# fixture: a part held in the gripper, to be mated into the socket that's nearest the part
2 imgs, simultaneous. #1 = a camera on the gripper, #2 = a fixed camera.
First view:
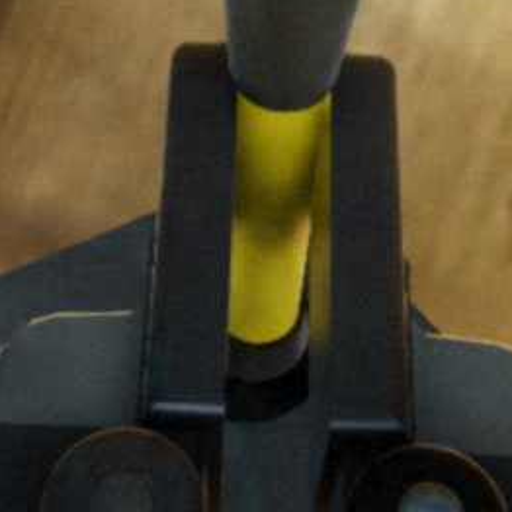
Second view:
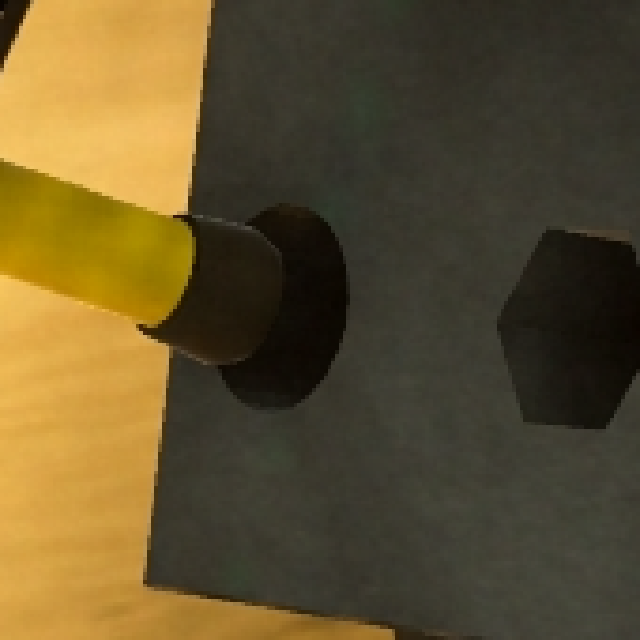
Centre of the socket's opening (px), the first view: [254, 352]
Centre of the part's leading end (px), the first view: [253, 338]
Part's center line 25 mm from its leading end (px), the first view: [264, 235]
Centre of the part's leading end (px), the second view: [249, 302]
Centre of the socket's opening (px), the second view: [277, 307]
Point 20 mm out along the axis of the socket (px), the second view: [101, 280]
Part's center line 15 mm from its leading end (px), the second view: [104, 252]
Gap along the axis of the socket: 3.0 mm
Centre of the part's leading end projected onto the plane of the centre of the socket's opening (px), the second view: [274, 306]
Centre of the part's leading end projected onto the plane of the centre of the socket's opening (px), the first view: [258, 351]

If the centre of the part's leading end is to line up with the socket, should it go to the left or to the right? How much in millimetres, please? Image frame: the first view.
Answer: 0.5 mm left

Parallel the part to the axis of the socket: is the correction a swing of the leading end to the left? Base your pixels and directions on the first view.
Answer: No

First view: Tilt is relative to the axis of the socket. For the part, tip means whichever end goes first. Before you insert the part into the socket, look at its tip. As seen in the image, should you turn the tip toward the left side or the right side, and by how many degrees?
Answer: The right side, 11 degrees

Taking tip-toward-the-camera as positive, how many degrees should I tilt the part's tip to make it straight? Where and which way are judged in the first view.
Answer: 9 degrees

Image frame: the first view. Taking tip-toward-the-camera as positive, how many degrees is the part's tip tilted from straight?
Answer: -9 degrees
